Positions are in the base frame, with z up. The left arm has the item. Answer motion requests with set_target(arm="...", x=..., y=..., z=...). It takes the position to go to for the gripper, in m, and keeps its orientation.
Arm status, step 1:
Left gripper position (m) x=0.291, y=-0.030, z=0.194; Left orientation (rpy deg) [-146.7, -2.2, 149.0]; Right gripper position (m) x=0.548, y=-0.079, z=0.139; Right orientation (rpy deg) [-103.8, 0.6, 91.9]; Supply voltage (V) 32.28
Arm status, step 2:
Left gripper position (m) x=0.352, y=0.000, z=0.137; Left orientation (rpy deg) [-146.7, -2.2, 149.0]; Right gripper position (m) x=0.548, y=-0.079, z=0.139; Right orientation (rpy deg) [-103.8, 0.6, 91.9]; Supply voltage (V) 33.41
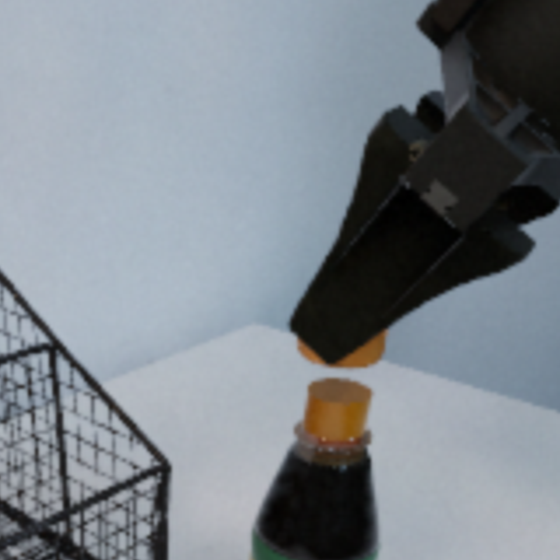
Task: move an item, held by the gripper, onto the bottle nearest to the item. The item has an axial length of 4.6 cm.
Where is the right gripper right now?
x=0.548, y=-0.079, z=0.139
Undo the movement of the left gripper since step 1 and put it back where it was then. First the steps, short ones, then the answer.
Now at x=0.352, y=0.000, z=0.137
Move by x=-0.061, y=-0.030, z=0.057
x: 0.352 - 0.061 = 0.291
y: 0.000 - 0.030 = -0.030
z: 0.137 + 0.057 = 0.194
Answer: set_target(arm="left", x=0.291, y=-0.030, z=0.194)
